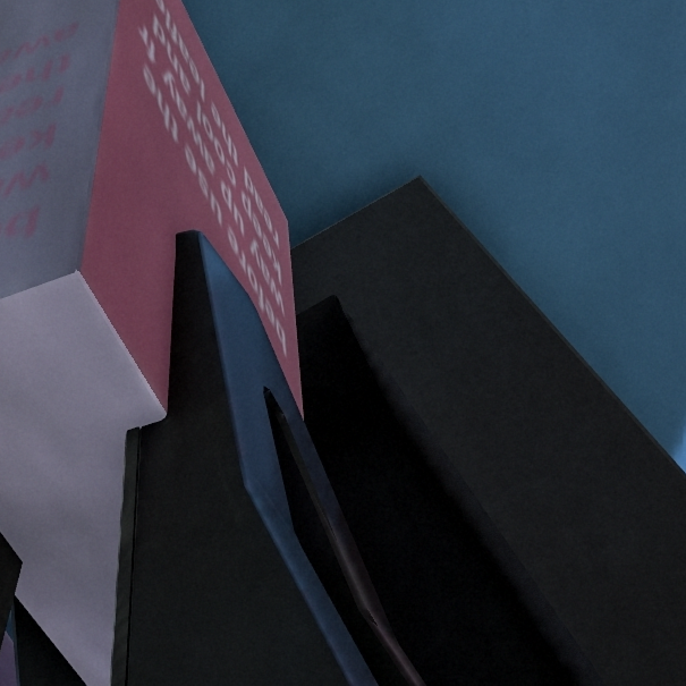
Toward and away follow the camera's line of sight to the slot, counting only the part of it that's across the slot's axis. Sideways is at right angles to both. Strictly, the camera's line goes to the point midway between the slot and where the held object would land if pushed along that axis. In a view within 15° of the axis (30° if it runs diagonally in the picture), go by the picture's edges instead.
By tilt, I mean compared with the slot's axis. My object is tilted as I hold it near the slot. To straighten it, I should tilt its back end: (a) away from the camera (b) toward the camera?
b
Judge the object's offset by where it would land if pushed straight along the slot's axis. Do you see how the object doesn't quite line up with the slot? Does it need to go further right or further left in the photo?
It needs to go further right.
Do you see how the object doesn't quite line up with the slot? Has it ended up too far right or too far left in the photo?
It's ended up too far left.
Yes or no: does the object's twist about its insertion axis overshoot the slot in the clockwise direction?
Yes
